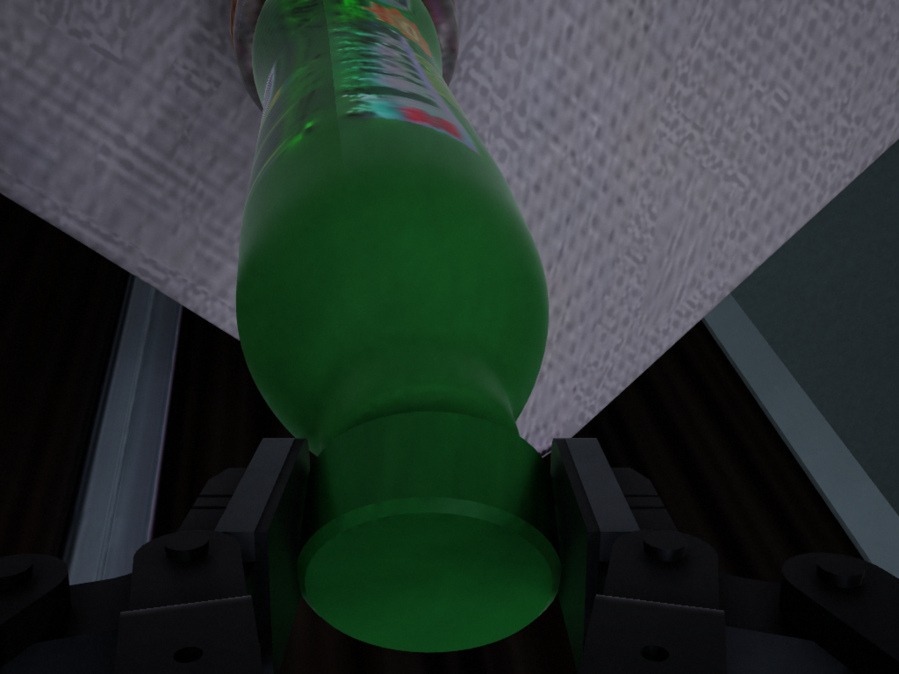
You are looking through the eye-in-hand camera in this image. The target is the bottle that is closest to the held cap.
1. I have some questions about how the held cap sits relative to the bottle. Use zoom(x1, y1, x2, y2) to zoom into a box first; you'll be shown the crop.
zoom(260, 260, 590, 590)
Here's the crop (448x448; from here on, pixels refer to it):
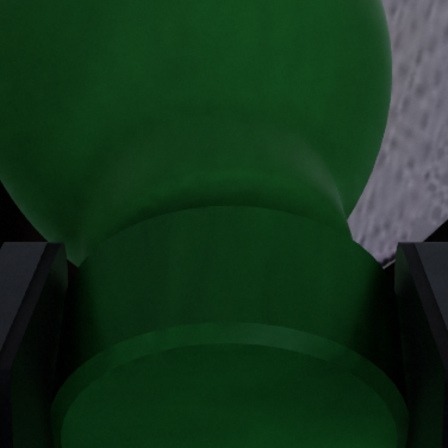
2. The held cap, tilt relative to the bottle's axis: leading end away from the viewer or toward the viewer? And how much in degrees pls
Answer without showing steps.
toward, 8 deg
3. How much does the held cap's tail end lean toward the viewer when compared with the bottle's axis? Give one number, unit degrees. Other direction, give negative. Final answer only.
-8
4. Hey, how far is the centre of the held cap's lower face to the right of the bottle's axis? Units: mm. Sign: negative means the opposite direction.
0
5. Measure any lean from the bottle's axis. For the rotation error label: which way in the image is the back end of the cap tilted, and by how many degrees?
Left, 9°
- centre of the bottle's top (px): (224, 290)
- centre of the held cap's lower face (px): (231, 319)
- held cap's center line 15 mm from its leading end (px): (229, 426)
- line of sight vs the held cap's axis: 52 deg
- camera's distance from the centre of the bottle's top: 16.5 cm
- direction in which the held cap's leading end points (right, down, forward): [0.00, -0.68, 0.74]
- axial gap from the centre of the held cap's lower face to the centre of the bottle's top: 5 mm
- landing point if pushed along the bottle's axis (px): (225, 292)
